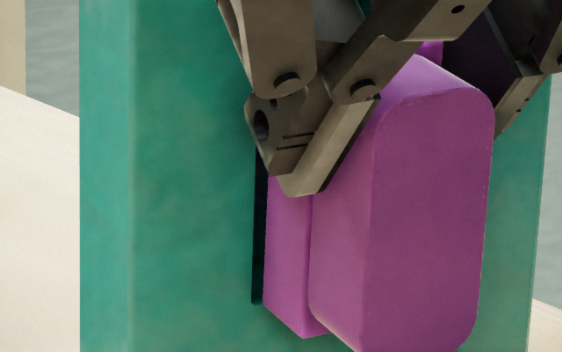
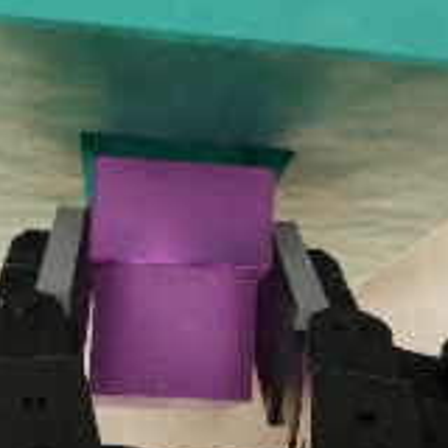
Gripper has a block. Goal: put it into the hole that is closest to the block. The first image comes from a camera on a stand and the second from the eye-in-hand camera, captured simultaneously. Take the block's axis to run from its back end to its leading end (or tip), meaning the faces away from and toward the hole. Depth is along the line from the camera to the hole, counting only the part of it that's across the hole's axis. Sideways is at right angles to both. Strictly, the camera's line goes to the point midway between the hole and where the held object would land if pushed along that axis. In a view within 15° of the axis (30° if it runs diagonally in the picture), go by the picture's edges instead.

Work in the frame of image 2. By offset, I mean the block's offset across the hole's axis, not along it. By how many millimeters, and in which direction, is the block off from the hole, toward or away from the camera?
2.8 mm away from the camera
